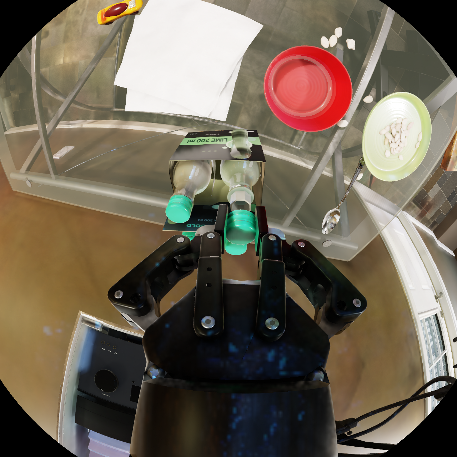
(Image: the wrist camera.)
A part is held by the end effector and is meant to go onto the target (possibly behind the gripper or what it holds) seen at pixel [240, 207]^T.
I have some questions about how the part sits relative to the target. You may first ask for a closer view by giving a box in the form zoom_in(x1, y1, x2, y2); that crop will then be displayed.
zoom_in(190, 160, 290, 260)
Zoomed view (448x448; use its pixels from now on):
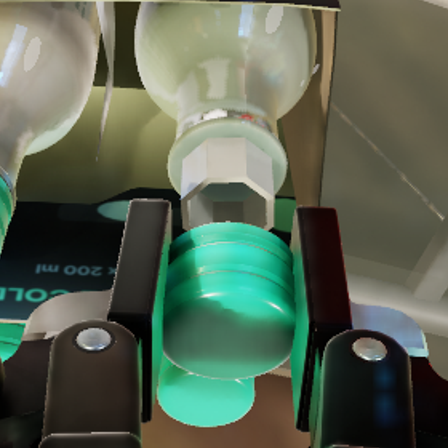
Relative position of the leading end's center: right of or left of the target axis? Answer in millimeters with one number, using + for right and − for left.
0.1
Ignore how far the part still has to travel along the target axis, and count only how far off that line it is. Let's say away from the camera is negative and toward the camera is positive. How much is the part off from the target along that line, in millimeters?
+4.3 mm
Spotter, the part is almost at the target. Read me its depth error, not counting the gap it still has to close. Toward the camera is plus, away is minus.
+4.3 mm
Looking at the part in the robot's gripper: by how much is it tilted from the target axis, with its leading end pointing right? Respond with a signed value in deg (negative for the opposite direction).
0
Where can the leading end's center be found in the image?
[228, 270]
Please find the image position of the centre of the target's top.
[227, 213]
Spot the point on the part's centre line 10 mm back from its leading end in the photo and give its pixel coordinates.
[227, 312]
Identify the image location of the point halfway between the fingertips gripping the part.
[230, 252]
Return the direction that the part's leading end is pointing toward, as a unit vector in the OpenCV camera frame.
[0.05, -0.76, 0.65]
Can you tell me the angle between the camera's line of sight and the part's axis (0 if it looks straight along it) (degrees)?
47
